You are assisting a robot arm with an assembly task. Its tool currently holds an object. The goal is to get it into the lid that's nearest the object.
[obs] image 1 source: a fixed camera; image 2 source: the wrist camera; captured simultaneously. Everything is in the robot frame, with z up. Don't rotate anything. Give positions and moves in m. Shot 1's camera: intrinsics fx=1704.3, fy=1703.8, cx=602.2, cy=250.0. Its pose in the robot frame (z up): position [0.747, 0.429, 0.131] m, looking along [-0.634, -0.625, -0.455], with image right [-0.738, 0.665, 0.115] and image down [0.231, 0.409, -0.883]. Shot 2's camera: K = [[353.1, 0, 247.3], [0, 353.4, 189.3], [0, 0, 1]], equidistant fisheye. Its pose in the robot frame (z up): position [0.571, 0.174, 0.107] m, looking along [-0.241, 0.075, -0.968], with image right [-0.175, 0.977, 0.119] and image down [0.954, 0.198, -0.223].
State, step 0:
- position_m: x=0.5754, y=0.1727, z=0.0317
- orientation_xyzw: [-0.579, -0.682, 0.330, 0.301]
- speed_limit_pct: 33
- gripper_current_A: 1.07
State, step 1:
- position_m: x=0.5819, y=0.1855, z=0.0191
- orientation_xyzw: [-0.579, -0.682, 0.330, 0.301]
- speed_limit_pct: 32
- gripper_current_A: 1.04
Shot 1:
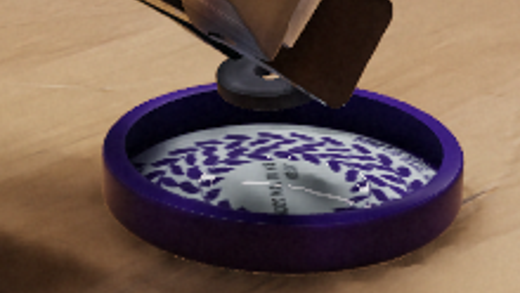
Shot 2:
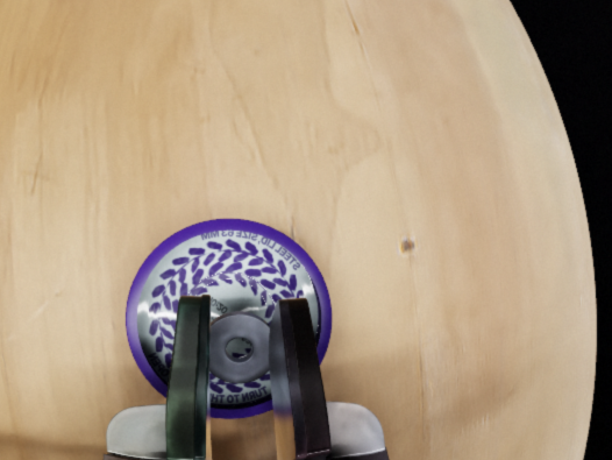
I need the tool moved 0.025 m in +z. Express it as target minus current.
x=0.0000, y=0.0000, z=0.0250
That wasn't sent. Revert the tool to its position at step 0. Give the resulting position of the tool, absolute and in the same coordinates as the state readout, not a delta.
x=0.5754, y=0.1727, z=0.0317
